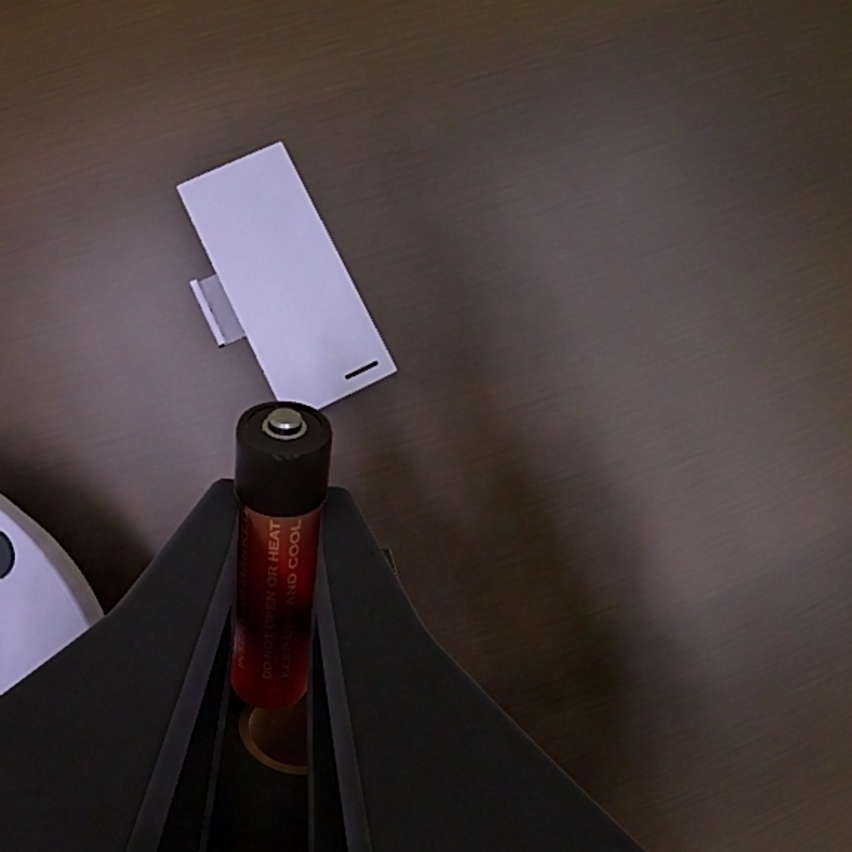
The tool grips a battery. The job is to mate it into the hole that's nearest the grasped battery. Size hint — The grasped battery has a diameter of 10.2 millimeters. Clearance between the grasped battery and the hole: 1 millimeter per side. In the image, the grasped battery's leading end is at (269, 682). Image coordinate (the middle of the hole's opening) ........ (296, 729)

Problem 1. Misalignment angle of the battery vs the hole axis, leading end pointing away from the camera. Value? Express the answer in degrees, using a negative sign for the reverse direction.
2
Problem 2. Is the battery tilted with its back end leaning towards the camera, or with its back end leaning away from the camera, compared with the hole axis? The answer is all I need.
Towards
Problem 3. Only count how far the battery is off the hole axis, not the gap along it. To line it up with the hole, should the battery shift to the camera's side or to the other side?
the camera's side
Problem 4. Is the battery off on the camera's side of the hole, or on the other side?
the other side
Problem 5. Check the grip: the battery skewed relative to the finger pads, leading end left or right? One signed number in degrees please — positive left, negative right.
0
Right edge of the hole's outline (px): (342, 738)
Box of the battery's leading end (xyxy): [231, 654, 308, 711]
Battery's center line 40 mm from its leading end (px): (283, 449)
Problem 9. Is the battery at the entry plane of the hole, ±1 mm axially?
Yes
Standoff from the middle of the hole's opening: 0.6 mm
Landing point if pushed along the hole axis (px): (269, 685)
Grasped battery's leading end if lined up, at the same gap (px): (296, 726)
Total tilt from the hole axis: 6°
